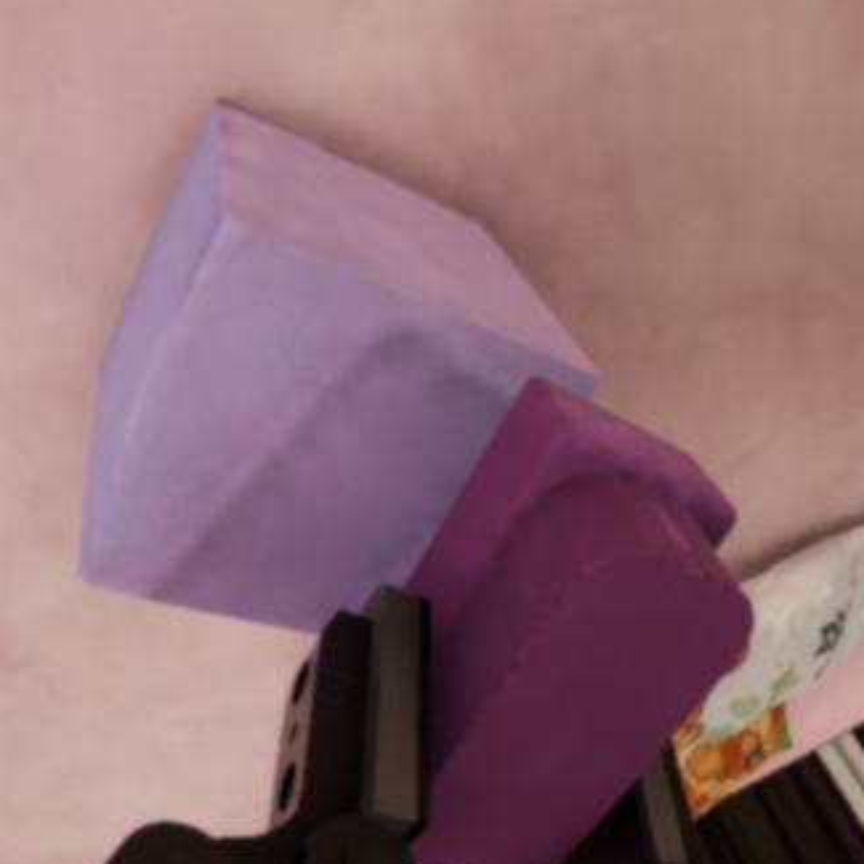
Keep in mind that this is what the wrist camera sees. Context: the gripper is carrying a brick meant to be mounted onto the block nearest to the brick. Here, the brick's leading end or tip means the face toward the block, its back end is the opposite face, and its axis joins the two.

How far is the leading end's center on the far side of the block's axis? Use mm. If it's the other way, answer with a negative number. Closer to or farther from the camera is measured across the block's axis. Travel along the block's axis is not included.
14.1
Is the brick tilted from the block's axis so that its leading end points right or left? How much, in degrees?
7° right
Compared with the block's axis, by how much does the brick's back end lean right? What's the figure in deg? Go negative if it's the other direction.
-7
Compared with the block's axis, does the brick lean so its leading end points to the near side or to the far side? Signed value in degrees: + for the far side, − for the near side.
16
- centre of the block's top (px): (331, 487)
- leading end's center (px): (511, 582)
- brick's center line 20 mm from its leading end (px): (535, 664)
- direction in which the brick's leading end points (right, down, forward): [-0.21, -0.43, 0.88]
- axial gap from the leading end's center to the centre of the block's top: 19.9 mm
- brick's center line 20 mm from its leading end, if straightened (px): (559, 682)
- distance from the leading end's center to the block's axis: 25.4 mm
